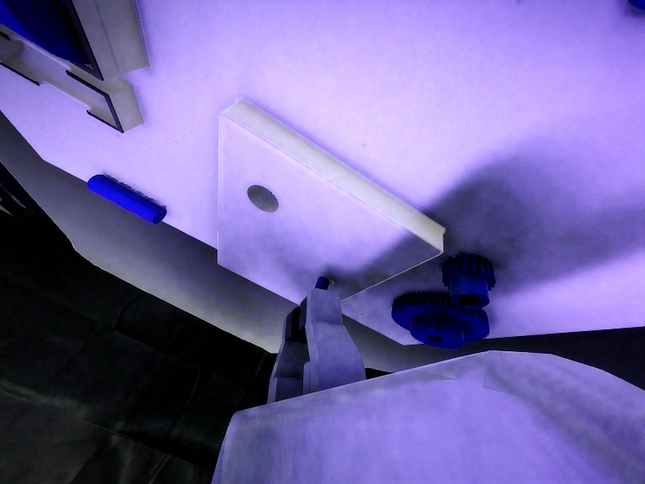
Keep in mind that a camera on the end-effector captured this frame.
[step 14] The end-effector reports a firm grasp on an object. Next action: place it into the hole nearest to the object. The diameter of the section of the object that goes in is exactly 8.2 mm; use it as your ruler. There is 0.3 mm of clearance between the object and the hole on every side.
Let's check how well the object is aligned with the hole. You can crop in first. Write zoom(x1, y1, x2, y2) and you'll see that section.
zoom(280, 220, 380, 320)
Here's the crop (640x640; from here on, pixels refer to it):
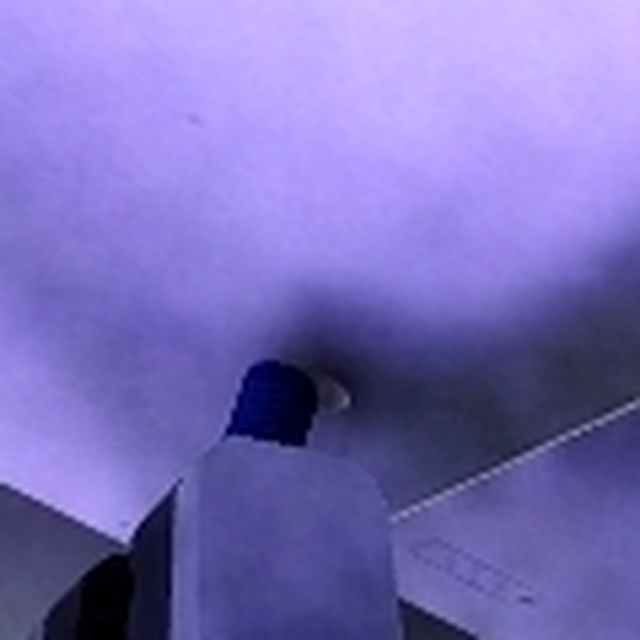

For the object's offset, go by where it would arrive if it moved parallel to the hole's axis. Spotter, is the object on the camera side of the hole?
Yes

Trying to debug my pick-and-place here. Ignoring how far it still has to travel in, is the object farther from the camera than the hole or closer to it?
Closer

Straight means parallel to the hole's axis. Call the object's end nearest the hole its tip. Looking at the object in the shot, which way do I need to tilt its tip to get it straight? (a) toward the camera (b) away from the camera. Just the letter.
a

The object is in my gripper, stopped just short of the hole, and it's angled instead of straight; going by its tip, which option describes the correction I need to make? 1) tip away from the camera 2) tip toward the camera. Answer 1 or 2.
2

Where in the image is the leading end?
(282, 387)

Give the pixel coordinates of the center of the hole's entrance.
(308, 389)

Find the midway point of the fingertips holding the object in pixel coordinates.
(194, 527)

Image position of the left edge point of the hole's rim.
(270, 374)

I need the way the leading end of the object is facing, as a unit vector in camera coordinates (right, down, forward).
[0.26, -0.64, 0.72]

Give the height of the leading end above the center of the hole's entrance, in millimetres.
3.6 mm

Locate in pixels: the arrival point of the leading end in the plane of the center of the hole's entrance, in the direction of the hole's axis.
(292, 358)

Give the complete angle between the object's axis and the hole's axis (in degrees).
11°
